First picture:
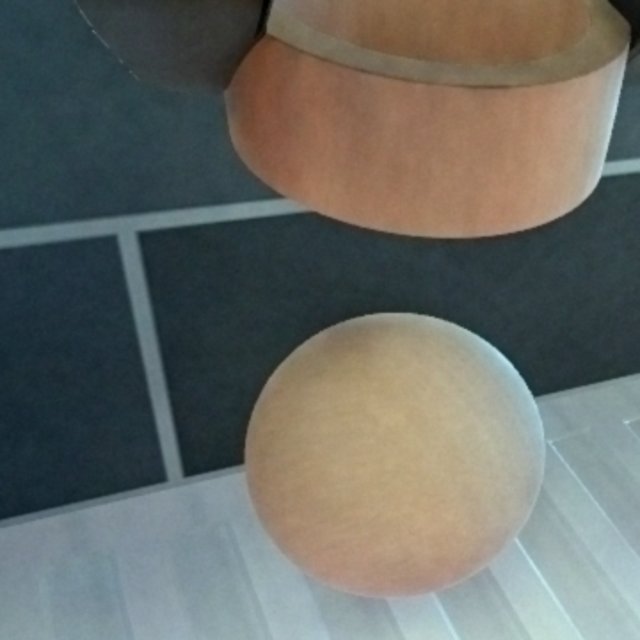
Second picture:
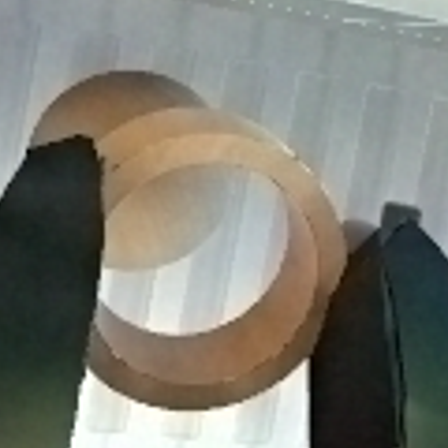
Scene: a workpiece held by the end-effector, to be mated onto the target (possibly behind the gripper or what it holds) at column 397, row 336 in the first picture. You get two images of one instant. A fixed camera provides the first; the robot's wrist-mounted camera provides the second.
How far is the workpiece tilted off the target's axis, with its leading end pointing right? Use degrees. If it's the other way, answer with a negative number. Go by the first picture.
-2
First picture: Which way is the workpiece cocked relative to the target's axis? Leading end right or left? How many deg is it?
Left, 2 deg
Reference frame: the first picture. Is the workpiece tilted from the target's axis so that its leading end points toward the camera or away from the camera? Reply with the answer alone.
Away
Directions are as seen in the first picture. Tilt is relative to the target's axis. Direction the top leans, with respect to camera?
Toward the camera.
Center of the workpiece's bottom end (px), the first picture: (423, 132)
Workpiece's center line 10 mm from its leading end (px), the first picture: (428, 44)
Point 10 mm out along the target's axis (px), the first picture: (397, 269)
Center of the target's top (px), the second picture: (146, 186)
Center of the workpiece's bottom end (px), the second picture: (186, 236)
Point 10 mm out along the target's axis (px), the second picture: (155, 197)
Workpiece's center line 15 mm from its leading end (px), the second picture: (204, 275)
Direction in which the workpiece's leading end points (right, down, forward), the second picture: [-0.20, -0.19, 0.96]
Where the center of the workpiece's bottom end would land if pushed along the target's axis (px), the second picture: (155, 199)
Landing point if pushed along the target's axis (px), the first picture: (419, 342)
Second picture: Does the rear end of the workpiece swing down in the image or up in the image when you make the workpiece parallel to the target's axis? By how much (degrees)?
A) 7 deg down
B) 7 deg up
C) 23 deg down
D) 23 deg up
B
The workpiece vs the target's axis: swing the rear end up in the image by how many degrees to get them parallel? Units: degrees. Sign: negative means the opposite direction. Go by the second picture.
7
